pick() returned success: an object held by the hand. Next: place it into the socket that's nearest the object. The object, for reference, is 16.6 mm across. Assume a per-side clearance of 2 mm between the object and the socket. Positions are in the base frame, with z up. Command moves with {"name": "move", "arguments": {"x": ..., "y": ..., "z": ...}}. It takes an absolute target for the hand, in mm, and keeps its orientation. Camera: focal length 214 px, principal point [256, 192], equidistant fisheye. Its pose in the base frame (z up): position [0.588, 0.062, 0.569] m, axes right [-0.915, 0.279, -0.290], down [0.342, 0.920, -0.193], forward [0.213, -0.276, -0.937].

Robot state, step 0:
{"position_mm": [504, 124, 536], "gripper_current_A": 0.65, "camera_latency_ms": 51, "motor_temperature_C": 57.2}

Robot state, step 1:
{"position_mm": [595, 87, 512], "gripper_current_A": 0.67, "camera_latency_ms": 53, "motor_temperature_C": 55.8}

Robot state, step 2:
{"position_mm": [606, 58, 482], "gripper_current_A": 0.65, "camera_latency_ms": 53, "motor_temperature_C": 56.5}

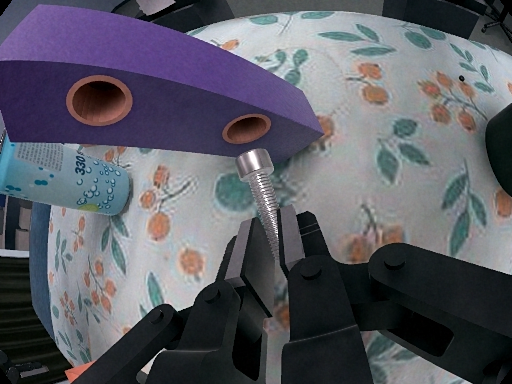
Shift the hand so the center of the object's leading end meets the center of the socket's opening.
{"name": "move", "arguments": {"x": 604, "y": 44, "z": 482}}
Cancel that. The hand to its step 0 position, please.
{"name": "move", "arguments": {"x": 504, "y": 124, "z": 536}}
